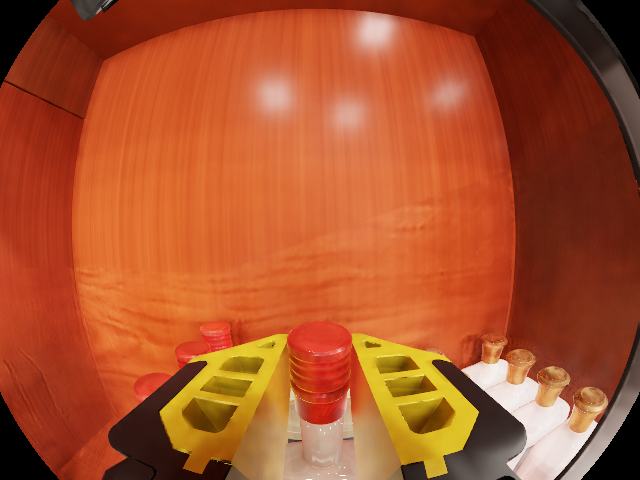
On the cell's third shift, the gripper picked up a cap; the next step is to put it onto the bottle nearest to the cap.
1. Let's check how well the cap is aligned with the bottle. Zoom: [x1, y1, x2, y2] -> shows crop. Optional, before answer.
[270, 310, 410, 450]
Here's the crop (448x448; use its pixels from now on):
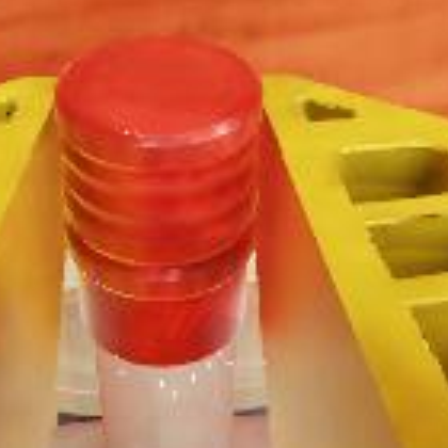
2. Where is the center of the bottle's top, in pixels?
(164, 320)
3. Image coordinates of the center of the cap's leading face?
(162, 310)
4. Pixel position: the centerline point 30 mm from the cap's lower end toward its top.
(159, 129)
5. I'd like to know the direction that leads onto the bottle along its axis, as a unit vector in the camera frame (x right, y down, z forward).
[0.03, 1.00, 0.03]
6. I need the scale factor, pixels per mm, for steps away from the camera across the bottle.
4.8
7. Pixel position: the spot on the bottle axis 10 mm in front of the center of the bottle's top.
(162, 263)
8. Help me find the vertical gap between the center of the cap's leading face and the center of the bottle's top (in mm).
1.5 mm
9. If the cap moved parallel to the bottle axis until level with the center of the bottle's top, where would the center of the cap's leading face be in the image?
(163, 319)
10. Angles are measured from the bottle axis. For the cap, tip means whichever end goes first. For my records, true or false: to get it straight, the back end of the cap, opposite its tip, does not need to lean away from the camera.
False
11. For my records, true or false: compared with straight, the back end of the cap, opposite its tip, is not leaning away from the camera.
True
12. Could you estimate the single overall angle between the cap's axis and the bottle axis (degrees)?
7 degrees
